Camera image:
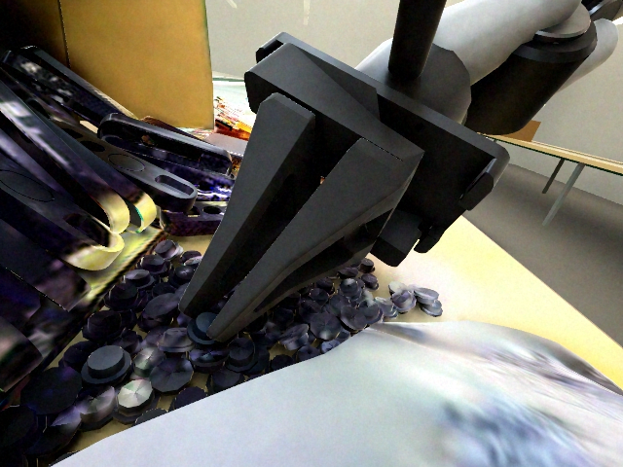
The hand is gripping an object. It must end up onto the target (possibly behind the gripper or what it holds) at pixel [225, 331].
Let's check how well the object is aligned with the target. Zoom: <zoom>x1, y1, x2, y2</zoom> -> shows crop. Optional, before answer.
<zoom>140, 290, 270, 420</zoom>
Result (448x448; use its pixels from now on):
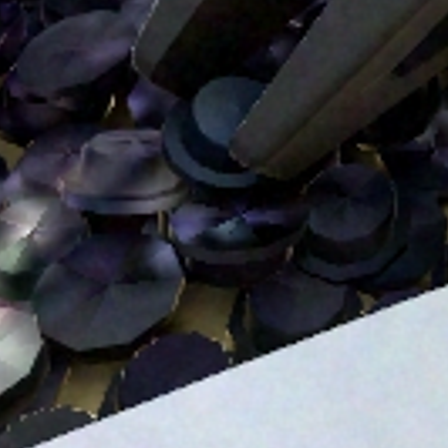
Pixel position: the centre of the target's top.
[296, 142]
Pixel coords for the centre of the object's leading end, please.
[225, 142]
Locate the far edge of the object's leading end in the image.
[232, 93]
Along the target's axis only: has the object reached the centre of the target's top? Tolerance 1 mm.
No
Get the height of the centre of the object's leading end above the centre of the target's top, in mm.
5.9
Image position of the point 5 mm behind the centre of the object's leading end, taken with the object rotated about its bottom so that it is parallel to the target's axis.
[227, 106]
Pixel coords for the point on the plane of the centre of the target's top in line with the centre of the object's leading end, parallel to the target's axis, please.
[224, 182]
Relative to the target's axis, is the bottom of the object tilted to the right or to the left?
Left
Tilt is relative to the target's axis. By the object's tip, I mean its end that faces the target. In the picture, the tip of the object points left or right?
left
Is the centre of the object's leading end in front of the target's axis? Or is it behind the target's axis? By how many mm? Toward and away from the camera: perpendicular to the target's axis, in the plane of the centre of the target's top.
5.3 mm in front
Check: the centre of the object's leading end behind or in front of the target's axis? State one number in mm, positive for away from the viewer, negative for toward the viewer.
-5.3
